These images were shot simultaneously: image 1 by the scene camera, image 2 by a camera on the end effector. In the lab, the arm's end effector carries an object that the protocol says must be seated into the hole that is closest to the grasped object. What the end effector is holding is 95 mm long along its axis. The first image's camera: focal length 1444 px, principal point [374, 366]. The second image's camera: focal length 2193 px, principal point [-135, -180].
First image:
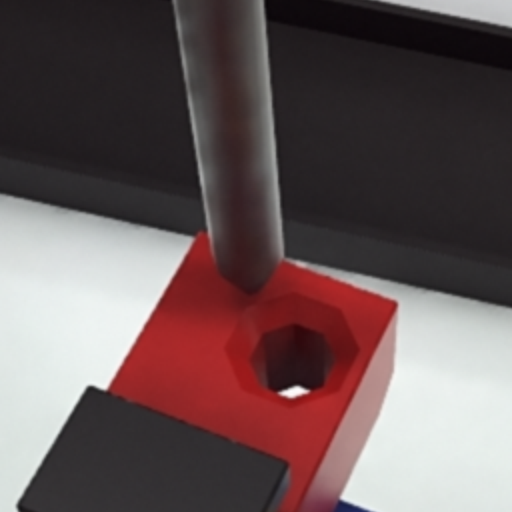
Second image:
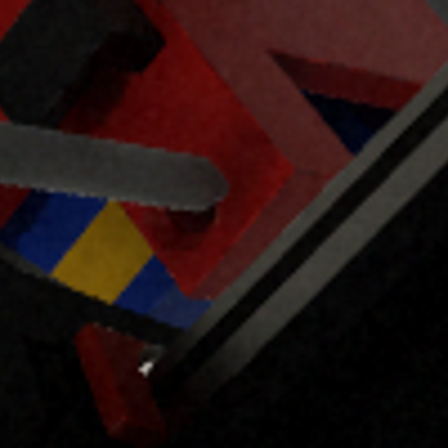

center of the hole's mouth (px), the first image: [291, 348]
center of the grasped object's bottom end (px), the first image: [251, 286]
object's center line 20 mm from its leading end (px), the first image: [235, 145]
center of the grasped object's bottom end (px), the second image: [222, 188]
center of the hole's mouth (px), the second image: [180, 200]
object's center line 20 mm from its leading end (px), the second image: [109, 170]
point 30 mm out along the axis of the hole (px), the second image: [2, 175]
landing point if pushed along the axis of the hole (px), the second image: [229, 189]
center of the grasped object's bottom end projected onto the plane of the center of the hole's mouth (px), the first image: [252, 294]
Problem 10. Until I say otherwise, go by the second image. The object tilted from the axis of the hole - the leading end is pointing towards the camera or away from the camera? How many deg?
1.3 deg away
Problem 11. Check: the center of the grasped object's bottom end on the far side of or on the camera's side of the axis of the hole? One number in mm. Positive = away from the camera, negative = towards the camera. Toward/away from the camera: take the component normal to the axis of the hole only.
-6.7
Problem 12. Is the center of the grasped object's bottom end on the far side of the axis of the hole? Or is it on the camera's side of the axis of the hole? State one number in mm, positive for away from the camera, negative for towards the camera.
-6.7
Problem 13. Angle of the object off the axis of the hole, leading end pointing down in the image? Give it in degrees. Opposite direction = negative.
0.5
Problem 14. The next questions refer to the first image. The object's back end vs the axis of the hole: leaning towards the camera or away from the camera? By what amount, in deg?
1.2 deg away
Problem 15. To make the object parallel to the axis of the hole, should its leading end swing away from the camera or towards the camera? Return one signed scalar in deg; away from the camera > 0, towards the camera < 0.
1.2
